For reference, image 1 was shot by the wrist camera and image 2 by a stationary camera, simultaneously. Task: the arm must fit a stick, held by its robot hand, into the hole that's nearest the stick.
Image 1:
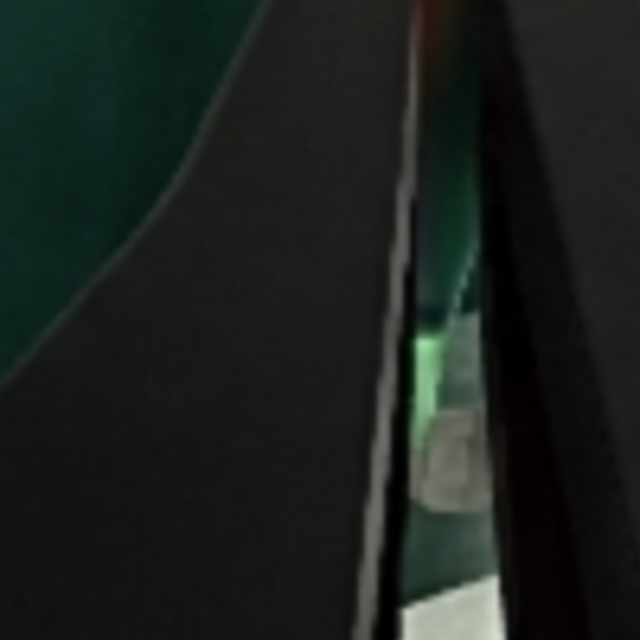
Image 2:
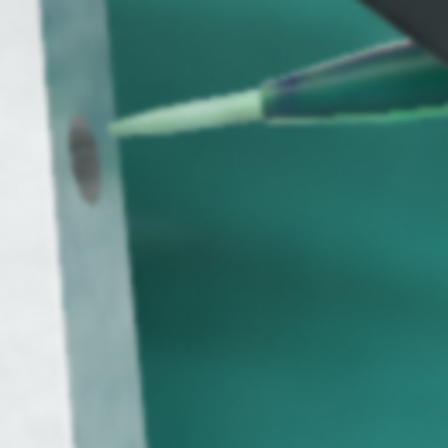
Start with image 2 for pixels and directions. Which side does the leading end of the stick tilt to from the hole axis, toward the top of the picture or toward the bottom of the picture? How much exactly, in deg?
up, 1.2 deg

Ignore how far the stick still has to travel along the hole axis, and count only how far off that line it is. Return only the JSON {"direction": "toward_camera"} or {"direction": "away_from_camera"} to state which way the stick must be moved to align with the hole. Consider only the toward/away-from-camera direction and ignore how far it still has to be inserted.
{"direction": "toward_camera"}

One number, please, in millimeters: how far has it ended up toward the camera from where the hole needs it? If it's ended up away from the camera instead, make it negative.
-1.5 mm
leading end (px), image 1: (414, 444)
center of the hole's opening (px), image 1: (454, 459)
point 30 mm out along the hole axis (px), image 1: (488, 152)
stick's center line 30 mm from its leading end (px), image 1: (441, 115)
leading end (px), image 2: (109, 129)
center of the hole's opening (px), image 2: (84, 159)
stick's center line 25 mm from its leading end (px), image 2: (414, 78)
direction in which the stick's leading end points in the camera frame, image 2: [-0.93, 0.18, 0.31]
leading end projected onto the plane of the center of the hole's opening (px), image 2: (85, 134)
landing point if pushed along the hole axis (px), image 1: (413, 462)

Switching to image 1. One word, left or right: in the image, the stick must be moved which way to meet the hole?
right

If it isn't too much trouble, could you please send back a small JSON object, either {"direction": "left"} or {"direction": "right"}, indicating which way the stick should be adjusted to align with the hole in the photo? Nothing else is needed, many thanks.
{"direction": "right"}

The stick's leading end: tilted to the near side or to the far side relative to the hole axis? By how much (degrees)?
near side, 1.8 deg

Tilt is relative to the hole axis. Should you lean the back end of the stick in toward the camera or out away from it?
toward
